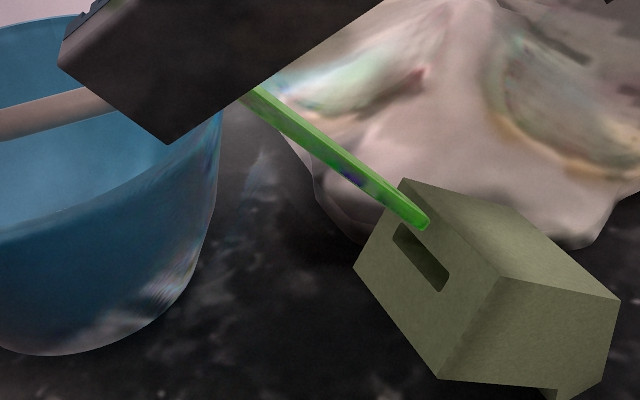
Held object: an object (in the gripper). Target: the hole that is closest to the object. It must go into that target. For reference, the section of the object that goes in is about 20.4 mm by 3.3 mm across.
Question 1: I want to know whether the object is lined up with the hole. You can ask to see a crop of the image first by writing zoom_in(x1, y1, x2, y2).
zoom_in(160, 0, 530, 370)
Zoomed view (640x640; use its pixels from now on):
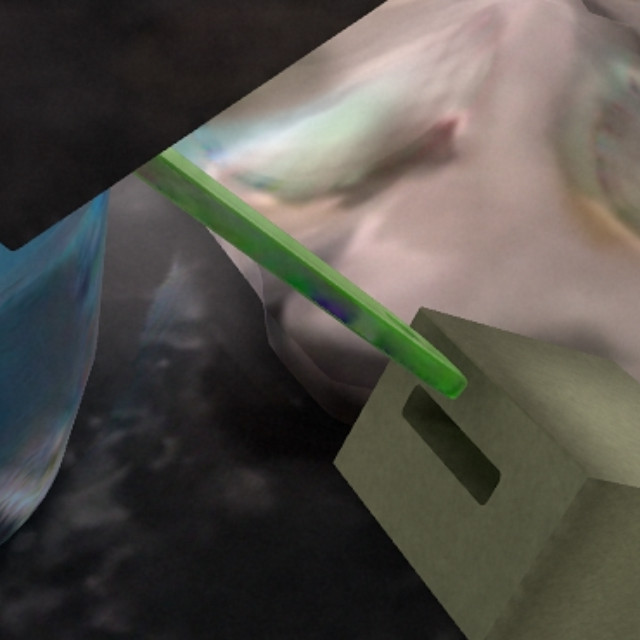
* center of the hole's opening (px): (448, 442)
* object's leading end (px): (447, 375)
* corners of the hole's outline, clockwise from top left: (417, 381), (503, 475), (483, 508), (399, 412)
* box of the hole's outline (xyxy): [399, 381, 503, 508]
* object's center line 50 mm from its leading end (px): (169, 171)
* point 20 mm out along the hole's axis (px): (333, 418)
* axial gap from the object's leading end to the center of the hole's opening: 2.8 mm
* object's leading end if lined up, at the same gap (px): (433, 439)
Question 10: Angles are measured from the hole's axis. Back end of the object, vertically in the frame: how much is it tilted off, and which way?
17°, up
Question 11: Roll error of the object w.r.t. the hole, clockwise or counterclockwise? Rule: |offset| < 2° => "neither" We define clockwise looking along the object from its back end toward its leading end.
counterclockwise
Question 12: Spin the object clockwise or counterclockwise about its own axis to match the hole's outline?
clockwise
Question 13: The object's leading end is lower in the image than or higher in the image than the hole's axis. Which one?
higher
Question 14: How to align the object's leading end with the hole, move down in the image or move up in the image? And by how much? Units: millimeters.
down, 8.7 mm
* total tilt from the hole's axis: 17°
